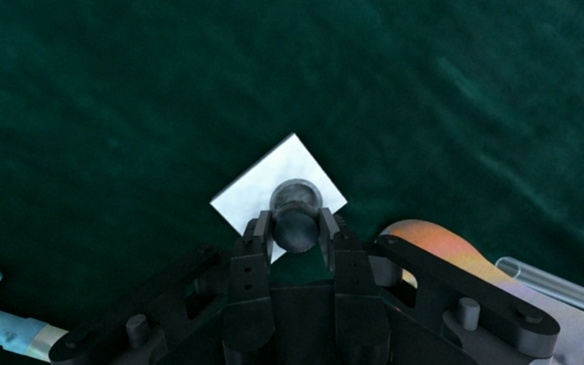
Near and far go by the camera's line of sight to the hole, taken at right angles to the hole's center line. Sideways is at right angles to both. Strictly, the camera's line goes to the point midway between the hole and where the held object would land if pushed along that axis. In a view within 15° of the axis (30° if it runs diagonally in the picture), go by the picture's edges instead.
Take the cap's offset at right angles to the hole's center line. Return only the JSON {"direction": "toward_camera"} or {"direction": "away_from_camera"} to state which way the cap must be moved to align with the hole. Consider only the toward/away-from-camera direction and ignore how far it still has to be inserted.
{"direction": "toward_camera"}

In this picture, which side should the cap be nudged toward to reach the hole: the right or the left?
It should be nudged toward the right.

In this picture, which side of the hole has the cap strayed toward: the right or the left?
It has strayed toward the left.

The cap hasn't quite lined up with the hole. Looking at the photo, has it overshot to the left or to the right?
It has overshot to the left.

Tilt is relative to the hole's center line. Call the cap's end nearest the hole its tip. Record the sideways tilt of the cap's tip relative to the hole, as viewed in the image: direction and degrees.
Right, 8°

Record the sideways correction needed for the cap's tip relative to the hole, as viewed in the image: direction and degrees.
Left, 8°

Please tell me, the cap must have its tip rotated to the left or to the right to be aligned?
To the left.
